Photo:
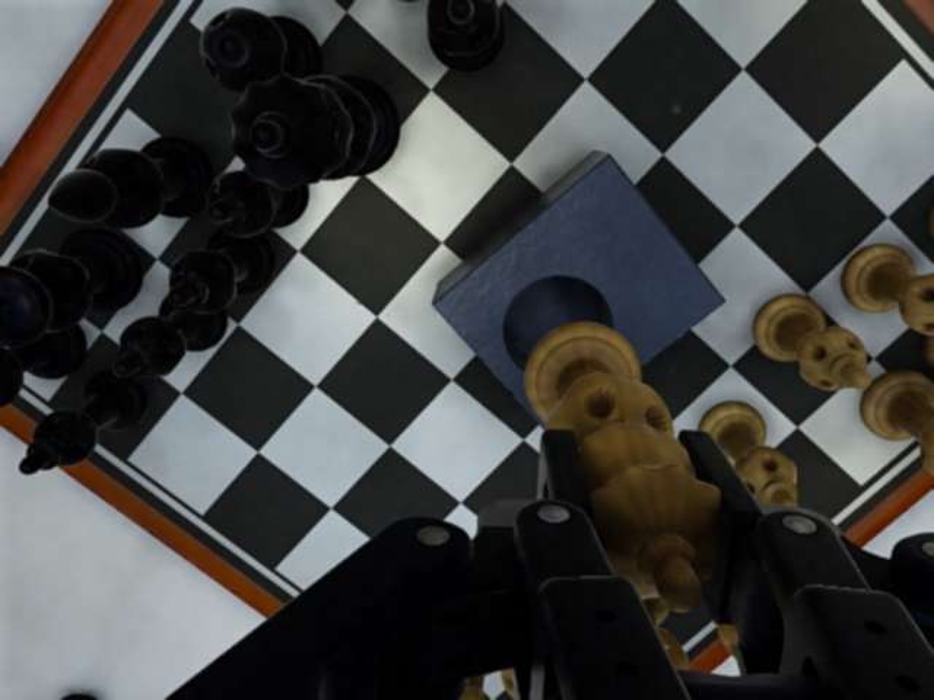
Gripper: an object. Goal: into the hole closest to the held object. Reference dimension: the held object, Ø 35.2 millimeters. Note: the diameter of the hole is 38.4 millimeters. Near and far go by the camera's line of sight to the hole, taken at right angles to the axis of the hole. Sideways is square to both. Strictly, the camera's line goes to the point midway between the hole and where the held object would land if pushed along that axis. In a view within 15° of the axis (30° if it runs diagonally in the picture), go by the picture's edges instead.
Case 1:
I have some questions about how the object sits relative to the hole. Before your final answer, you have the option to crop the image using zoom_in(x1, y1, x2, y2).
zoom_in(340, 170, 790, 620)
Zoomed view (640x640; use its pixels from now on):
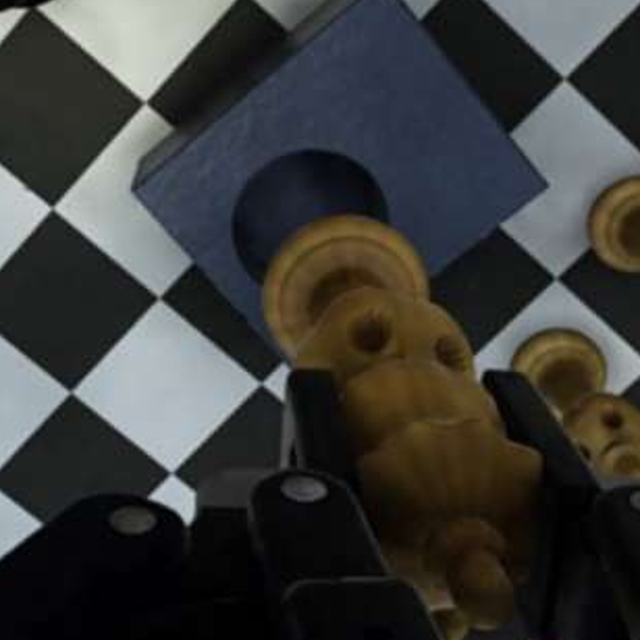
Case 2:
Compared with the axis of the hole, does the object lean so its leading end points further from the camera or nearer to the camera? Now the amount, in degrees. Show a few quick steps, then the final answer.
If it were straight, the object would be seen about 20° from end-on
It's seen about 19° from end-on
Its tail end leans 20 - 19 = 1° nearer to the camera, so its leading end points further from the camera
So: Further, 1°
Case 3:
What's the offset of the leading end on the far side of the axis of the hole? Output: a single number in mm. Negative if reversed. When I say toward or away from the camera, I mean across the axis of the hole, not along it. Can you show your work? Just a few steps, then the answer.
Leading end at (343, 292), hole at (310, 227)
Gap along the axis ≈ 33.3 mm
Pushed straight in, it lands at (326, 249)
Its miss has a component of 26.4 px further from the camera
Scale that way ≈ 3.93 px/mm
Offset = 26.4 / 3.93 = 6.7 mm
So: +6.7
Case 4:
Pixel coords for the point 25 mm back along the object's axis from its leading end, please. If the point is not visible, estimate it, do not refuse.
(358, 331)
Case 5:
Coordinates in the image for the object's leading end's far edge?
(369, 363)
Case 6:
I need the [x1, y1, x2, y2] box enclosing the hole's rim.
[232, 149, 389, 301]
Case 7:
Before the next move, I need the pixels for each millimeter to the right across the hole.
4.1
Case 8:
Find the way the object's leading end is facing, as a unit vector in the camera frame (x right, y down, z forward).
[0.03, -0.26, 0.96]
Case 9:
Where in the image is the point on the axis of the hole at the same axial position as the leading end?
(324, 267)
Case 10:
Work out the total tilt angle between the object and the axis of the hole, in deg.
1°
